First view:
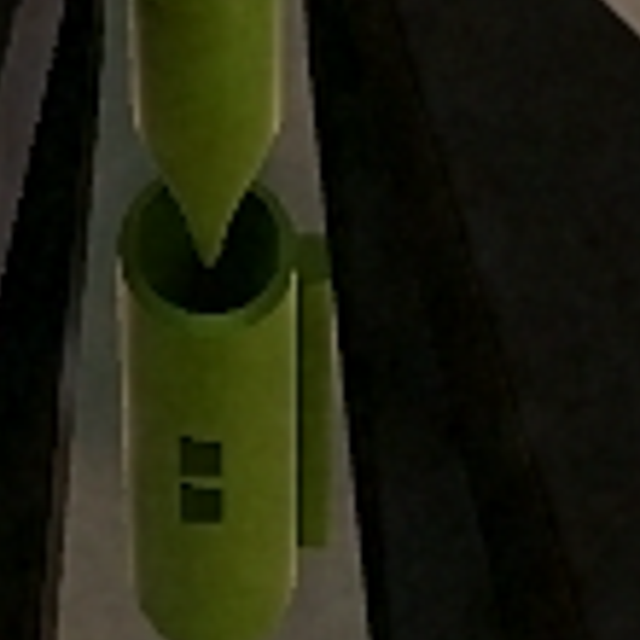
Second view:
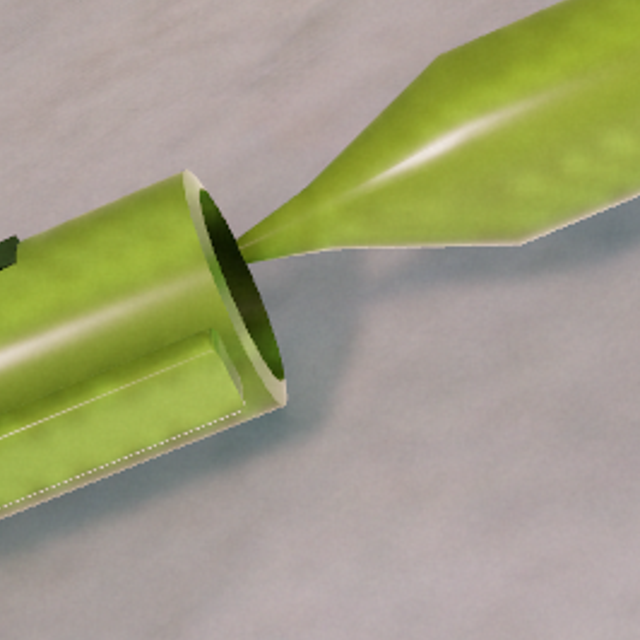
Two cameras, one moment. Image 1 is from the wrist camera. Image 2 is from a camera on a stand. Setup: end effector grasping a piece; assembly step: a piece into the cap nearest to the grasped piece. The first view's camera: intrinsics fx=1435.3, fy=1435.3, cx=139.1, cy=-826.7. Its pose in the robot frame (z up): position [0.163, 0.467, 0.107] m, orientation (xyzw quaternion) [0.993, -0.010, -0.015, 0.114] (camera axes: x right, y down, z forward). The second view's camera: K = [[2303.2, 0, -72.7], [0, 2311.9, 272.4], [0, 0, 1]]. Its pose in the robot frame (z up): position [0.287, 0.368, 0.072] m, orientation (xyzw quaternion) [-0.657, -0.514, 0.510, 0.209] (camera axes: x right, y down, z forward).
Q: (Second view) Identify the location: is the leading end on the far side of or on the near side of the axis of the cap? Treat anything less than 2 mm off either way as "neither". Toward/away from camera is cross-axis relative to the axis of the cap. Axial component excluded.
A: neither
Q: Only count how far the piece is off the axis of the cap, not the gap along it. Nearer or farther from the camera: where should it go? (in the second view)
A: farther
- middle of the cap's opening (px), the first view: (207, 241)
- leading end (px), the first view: (208, 256)
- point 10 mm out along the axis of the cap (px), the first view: (205, 145)
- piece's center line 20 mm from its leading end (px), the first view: (206, 59)
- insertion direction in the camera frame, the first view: [0.02, 0.97, 0.23]
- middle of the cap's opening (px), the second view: (241, 284)
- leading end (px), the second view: (241, 251)
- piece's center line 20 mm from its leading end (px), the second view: (561, 114)
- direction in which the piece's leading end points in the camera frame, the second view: [-0.89, 0.39, 0.25]
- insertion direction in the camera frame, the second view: [-0.89, 0.38, 0.25]
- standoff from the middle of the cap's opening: 0.9 mm
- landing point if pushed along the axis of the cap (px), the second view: (227, 257)
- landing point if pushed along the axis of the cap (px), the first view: (209, 265)
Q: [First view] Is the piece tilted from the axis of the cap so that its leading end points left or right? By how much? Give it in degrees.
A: 0.0°
